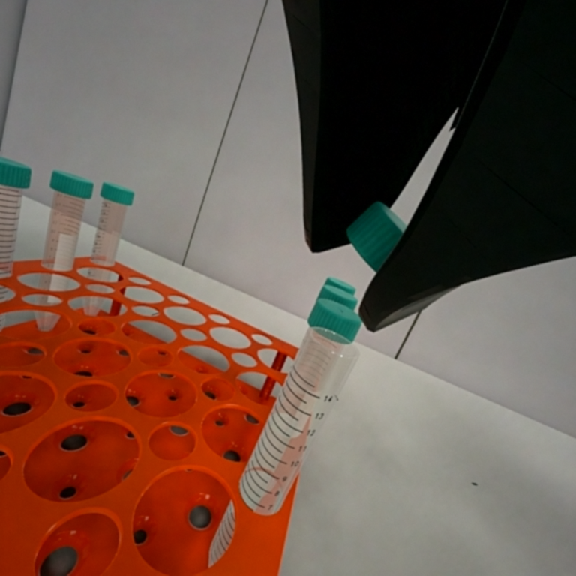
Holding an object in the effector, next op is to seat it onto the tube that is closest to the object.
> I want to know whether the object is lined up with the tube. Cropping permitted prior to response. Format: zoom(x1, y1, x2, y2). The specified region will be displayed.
zoom(240, 210, 450, 420)
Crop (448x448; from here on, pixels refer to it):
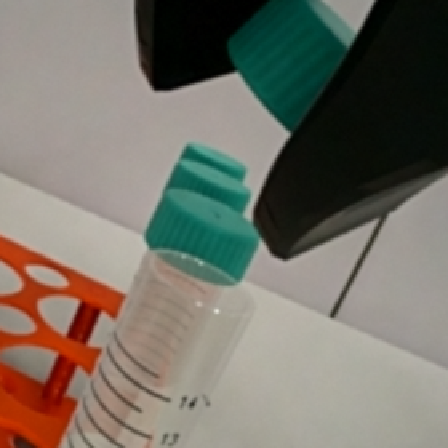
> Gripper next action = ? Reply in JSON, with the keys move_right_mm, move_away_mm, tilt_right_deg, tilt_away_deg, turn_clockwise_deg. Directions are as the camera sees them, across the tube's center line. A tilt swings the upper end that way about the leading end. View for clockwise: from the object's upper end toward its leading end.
{"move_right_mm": 0.1, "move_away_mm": -0.1, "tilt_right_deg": -24, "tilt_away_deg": 13, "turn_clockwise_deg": 0}
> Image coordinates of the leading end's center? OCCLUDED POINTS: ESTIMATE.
(285, 99)
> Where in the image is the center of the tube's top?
(200, 279)
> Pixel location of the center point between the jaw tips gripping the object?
(267, 133)
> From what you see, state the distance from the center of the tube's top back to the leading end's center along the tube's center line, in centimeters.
2.73 cm
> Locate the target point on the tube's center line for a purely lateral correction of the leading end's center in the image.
(286, 99)
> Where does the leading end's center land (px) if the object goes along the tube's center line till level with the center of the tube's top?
(200, 279)
